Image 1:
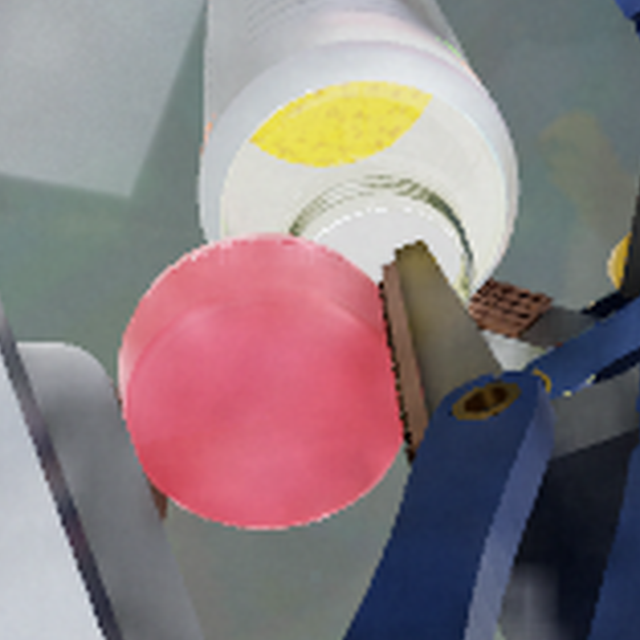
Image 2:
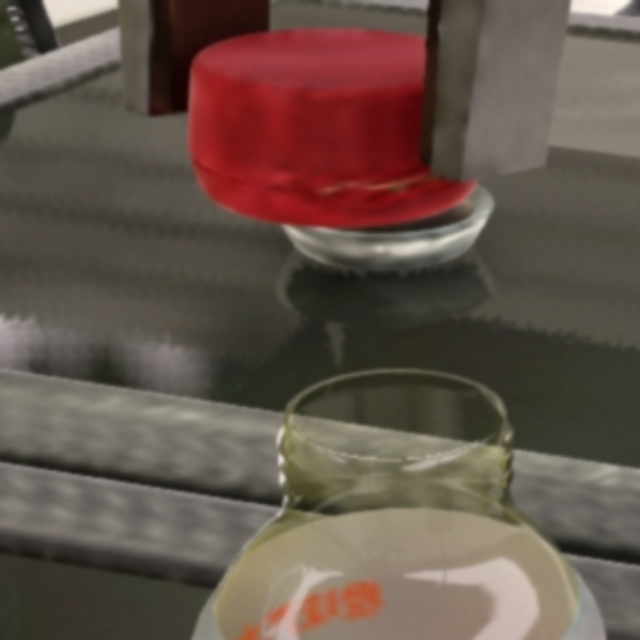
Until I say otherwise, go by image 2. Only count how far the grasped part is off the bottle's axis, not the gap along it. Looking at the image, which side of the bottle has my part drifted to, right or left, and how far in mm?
Left, 6.3 mm
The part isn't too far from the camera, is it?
Yes, it is.
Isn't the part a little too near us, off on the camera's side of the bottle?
No
